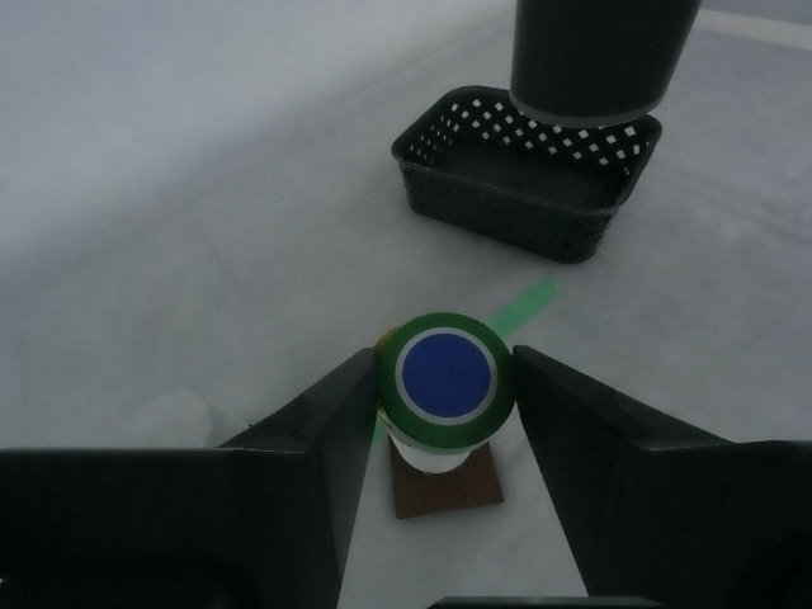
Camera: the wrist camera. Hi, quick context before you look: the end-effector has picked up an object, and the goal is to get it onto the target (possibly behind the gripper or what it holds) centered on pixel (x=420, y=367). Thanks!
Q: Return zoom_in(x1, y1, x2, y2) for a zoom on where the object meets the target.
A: zoom_in(260, 260, 570, 570)
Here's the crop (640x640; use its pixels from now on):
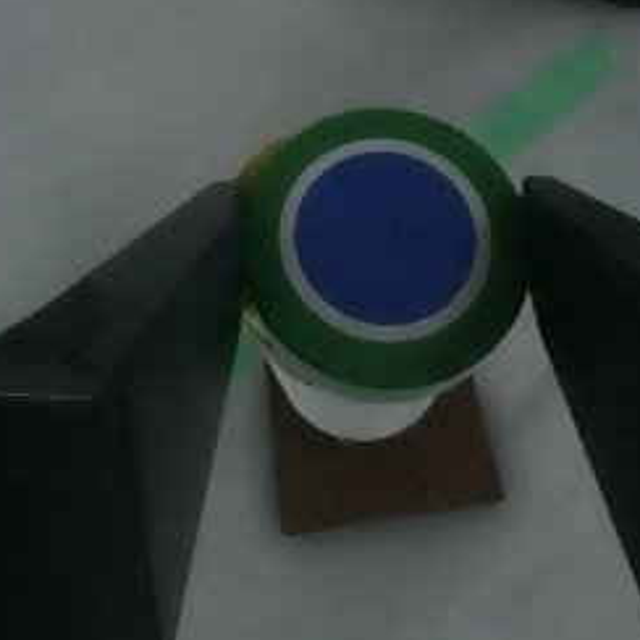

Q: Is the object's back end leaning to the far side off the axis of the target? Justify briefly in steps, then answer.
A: Leading end at (379, 262)
10 mm back along its center line: (383, 240)
If it were straight, that would be at (375, 234)
The difference has a component of 7.3 px to the near side
At about 6.56 px/mm, that's 7.3 / 6.56 = 1.1 mm
Its back end leans asin(1.1 / 10) = 6° that way, so its leading end points to the far side
Final answer: no

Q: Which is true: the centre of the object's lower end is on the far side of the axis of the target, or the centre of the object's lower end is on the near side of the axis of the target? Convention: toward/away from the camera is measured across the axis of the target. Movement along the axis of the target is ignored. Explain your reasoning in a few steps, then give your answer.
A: Leading end at (379, 262), target at (332, 221)
Gap along the axis ≈ 6.2 mm
Pushed straight on, it lands at (381, 278)
Its miss has a component of 64.7 px to the near side
Scale that way ≈ 5.71 px/mm
Offset = 64.7 / 5.71 = 11.3 mm
Final answer: near side

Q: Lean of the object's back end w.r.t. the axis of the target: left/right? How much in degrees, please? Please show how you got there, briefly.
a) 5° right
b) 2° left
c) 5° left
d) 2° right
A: Leading end at (379, 262)
10 mm back along its center line: (383, 240)
If it were straight, that would be at (375, 234)
The difference has a component of 6.6 px right
At about 7.1 px/mm, that's 6.6 / 7.1 = 0.9 mm
Its back end leans asin(0.9 / 10) = 5° that way, so its leading end points left
Final answer: a

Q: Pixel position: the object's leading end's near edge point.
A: (405, 403)

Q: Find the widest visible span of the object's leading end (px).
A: 270

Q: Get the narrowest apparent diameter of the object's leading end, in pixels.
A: 257

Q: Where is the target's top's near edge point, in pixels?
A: (352, 341)

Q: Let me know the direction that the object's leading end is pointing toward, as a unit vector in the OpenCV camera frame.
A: [0.03, 0.50, 0.86]

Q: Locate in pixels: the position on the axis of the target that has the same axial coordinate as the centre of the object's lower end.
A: (328, 204)
